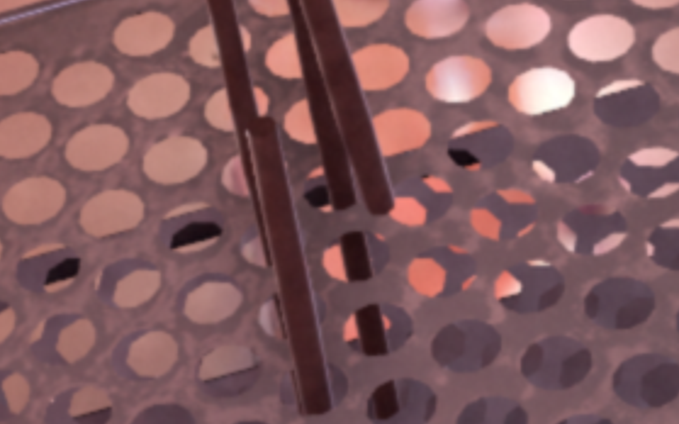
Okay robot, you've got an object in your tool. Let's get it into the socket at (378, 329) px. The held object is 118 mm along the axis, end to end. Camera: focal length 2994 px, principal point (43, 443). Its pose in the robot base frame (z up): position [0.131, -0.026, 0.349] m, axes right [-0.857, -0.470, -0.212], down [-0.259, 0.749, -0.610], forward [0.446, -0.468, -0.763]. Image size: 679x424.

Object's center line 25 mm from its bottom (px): (334, 53)
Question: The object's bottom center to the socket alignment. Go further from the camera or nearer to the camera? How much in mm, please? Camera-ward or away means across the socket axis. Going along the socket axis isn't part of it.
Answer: Further, 3.2 mm
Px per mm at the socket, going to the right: 8.7
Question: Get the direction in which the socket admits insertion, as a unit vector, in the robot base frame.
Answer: [0.00, 0.00, -1.00]
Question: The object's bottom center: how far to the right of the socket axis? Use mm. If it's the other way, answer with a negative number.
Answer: 2.9
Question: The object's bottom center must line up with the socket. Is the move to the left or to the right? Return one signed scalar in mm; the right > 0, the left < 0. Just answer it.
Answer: -2.9
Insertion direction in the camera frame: [0.21, 0.61, 0.76]
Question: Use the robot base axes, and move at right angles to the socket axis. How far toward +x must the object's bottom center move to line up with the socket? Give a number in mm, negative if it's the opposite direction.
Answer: 4.2
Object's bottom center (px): (380, 204)
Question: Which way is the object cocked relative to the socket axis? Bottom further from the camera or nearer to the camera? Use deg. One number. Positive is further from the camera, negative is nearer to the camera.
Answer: 3.1
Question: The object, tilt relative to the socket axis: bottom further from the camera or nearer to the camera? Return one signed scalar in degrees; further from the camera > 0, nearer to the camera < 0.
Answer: 3.1
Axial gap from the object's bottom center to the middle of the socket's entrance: 24.3 mm
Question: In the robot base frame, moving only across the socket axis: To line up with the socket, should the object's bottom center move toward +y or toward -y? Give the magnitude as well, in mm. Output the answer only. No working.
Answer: -y, 1.2 mm
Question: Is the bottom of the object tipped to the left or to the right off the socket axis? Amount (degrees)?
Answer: Right, 4.1°
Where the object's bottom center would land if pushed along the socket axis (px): (407, 345)
